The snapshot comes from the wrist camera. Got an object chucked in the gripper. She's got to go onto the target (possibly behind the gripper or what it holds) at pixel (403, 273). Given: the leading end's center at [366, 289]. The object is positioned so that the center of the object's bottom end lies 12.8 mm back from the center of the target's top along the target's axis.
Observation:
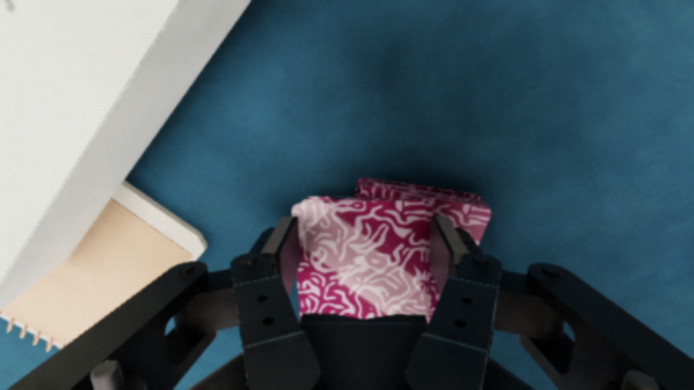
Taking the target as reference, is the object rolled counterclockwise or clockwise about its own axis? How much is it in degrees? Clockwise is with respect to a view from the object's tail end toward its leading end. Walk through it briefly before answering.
Across its leading end, its midline runs from [304, 288] to [430, 291]
Matched to the target, that would run from [304, 278] to [429, 301]
So it's rolled about 10° counterclockwise
Answer: counterclockwise, 10°

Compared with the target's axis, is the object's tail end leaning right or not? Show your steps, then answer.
Leading end at [366, 289]
10 mm back along its center line: [367, 301]
If it were straight, that would be at [365, 306]
The difference has a component of 1.3 px right
At about 2.31 px/mm, that's 1.3 / 2.31 = 0.6 mm
Its tail end leans asin(0.6 / 10) = 3° that way, so its leading end points left
Answer: yes

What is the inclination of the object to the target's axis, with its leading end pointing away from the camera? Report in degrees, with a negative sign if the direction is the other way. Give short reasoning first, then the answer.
If it were straight, the object would be seen about 43° from end-on
It's seen about 28° from end-on
Its tail end leans 43 - 28 = 15° closer to the camera, so its leading end points farther from the camera
Answer: 15

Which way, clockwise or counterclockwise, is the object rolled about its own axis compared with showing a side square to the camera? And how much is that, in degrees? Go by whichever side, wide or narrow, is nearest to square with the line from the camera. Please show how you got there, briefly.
Across its leading end, its midline runs from [304, 288] to [430, 291]
Square to the camera, that would run from [304, 289] to [430, 290]
So it's rolled about 2° clockwise
Answer: clockwise, 2°

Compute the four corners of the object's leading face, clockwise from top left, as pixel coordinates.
[301, 196], [436, 198], [425, 374], [306, 370]

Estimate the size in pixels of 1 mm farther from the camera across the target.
1.6

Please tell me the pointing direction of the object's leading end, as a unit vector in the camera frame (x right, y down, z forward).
[0.05, -0.22, 0.97]

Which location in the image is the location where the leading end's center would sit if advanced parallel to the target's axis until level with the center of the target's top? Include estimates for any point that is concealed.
[368, 271]
